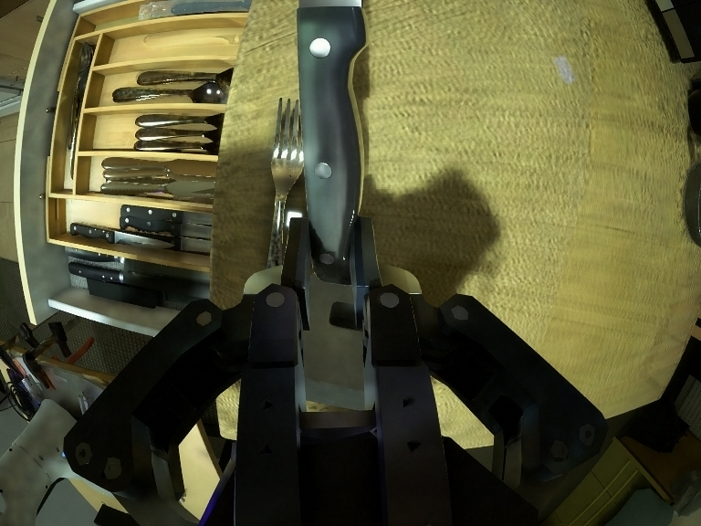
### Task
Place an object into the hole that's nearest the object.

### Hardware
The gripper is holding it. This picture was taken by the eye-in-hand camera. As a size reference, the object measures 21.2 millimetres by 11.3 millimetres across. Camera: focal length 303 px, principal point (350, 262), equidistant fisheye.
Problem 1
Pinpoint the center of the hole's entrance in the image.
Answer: (353, 317)
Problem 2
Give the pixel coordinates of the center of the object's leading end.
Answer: (338, 277)
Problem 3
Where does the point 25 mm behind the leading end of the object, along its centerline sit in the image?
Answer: (337, 234)
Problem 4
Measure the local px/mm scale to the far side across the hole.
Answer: 1.6
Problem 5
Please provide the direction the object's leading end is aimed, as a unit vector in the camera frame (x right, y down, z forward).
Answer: [-0.01, 0.71, 0.70]
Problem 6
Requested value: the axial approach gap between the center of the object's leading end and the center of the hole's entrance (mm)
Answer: 31.1
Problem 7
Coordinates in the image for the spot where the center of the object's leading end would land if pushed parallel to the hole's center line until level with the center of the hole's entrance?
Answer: (332, 312)
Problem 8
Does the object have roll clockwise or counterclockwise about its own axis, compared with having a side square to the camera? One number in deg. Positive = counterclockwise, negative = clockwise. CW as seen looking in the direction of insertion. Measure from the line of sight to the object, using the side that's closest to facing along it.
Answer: -13
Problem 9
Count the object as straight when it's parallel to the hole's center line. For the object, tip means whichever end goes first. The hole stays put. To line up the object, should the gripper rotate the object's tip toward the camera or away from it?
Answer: Rotate the tip 4° away from the camera.
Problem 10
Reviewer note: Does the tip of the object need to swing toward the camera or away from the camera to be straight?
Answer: The tip needs to swing 4° away from the camera.
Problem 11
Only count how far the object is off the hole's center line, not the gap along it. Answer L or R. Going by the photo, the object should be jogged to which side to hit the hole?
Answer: R
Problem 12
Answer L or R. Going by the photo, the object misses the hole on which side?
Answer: L
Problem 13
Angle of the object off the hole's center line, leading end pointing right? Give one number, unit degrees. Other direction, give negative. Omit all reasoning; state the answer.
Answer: 8
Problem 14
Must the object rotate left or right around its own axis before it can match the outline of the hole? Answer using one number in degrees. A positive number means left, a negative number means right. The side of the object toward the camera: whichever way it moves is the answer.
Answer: -2
